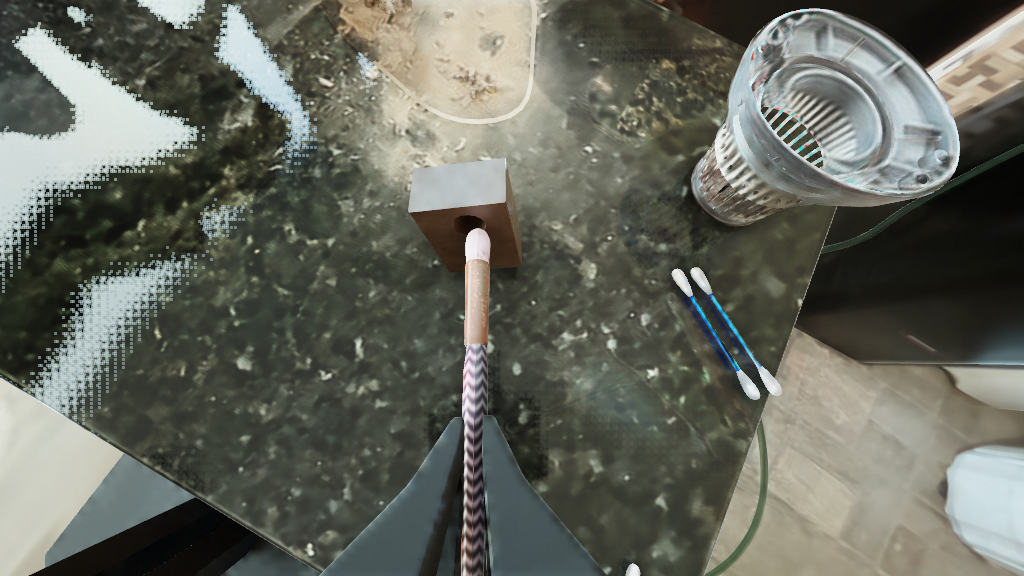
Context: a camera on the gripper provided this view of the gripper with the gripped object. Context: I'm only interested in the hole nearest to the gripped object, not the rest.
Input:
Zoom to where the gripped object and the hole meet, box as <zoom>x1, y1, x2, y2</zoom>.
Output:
<zoom>400, 170, 520, 290</zoom>
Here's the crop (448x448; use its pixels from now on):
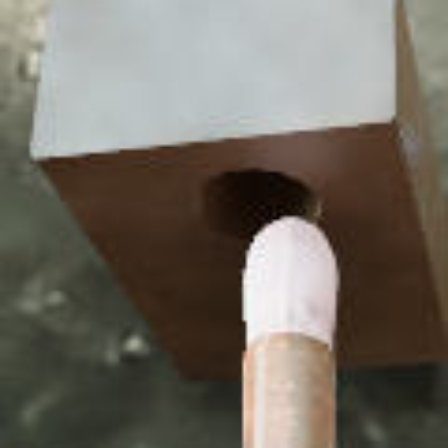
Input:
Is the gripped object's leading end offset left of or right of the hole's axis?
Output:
Right
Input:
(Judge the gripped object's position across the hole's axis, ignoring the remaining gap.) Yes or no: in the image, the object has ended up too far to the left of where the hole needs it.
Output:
No
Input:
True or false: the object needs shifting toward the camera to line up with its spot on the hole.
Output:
False
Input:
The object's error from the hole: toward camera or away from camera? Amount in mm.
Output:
Toward camera, 2 mm.
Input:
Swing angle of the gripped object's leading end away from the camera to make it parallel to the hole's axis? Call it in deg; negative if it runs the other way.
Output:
-1
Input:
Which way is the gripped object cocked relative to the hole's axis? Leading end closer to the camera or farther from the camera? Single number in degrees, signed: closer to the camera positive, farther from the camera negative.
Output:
-1
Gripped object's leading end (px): (292, 223)
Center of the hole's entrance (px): (257, 207)
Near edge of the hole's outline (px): (258, 168)
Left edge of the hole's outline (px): (192, 203)
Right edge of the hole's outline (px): (321, 210)
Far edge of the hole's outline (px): (257, 242)
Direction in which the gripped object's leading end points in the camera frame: [-0.03, -0.90, 0.43]
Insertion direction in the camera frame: [-0.02, -0.91, 0.41]
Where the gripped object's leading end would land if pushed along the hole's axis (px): (292, 198)
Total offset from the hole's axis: 4 mm
